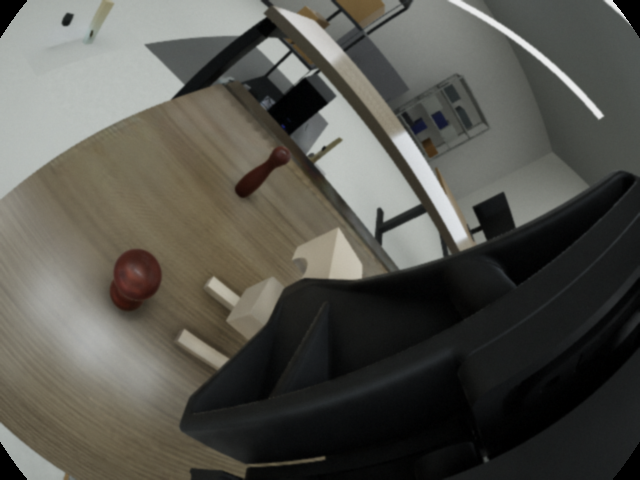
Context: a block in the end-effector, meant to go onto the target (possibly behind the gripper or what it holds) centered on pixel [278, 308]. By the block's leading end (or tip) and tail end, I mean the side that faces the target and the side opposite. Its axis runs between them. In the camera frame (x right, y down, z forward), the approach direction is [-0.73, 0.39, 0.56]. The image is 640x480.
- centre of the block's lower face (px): (299, 298)
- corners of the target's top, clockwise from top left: (272, 274), (302, 304), (285, 342), (250, 312)
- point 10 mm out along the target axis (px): (289, 304)
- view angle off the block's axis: 58.9 degrees
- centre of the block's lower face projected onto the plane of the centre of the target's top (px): (275, 306)

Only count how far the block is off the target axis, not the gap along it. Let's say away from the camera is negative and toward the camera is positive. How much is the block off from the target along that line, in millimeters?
+2.3 mm

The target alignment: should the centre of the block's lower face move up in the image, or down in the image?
down

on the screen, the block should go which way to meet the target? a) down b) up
a

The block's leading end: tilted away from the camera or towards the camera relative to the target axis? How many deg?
towards, 12.4 degrees

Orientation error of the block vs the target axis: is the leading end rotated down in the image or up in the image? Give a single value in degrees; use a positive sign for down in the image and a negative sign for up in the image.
0.7
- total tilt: 12.4 degrees
